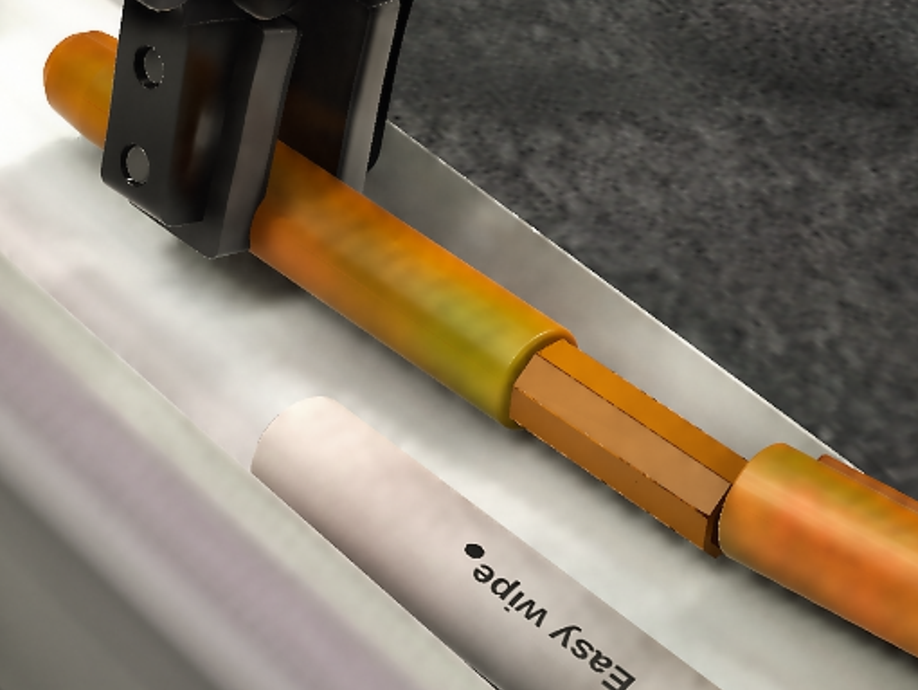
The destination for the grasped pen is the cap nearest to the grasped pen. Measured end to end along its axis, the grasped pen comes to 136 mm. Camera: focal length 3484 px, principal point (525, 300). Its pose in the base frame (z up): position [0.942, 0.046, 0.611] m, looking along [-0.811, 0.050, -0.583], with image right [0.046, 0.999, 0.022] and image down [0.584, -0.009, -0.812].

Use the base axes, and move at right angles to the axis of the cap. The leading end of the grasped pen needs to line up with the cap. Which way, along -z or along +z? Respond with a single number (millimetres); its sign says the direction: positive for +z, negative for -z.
3
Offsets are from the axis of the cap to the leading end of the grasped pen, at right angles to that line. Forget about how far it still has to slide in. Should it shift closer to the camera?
Yes
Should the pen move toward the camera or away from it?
toward
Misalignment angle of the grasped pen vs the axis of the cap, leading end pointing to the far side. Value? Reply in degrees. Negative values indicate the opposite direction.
-1
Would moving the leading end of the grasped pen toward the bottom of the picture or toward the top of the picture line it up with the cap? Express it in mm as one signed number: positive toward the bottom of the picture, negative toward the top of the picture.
-3
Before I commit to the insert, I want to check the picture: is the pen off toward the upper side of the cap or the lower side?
It's off toward the lower side in the picture.
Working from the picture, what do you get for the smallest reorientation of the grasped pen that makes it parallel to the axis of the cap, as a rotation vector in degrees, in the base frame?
[2, -2, 4]
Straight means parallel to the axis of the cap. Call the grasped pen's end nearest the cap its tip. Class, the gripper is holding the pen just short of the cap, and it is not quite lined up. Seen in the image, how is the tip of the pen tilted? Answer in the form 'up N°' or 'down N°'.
down 5°
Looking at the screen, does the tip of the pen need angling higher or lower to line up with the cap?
Higher
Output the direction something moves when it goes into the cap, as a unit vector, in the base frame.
[0.69, 0.73, 0.00]
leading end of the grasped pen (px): (738, 514)
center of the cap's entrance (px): (755, 499)
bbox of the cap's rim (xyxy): [720, 448, 790, 551]
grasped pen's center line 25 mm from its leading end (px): (600, 421)
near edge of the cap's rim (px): (732, 487)
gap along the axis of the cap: 2 mm
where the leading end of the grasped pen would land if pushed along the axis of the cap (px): (752, 521)
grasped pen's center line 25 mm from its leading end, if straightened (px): (590, 434)
